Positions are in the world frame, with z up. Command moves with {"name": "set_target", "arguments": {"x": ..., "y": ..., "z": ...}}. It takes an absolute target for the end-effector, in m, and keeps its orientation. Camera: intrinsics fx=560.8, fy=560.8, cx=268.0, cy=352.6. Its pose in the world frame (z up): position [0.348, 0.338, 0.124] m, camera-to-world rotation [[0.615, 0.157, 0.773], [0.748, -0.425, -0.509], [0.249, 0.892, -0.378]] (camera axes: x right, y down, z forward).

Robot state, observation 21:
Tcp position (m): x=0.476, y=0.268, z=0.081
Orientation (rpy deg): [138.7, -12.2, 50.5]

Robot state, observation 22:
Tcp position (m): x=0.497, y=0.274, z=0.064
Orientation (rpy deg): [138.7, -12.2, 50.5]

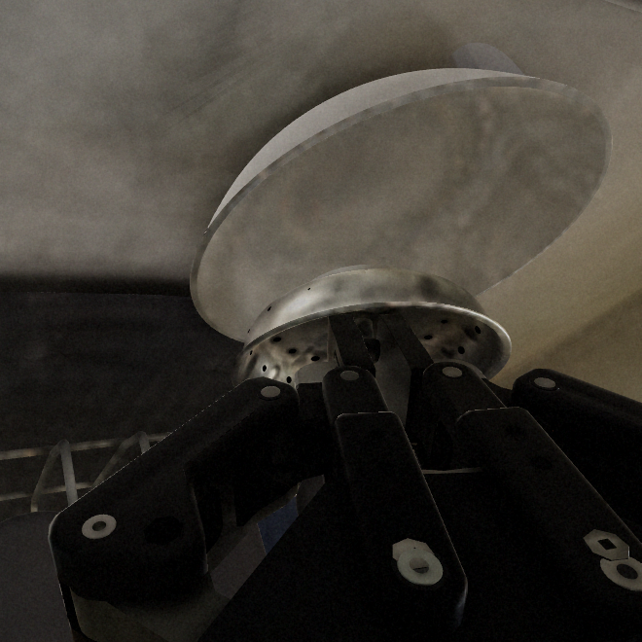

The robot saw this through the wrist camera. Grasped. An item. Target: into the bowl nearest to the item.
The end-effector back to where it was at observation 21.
{"name": "set_target", "arguments": {"x": 0.476, "y": 0.268, "z": 0.081}}
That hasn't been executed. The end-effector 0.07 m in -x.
{"name": "set_target", "arguments": {"x": 0.427, "y": 0.274, "z": 0.064}}
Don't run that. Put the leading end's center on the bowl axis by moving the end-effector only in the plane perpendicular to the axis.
{"name": "set_target", "arguments": {"x": 0.512, "y": 0.285, "z": 0.064}}
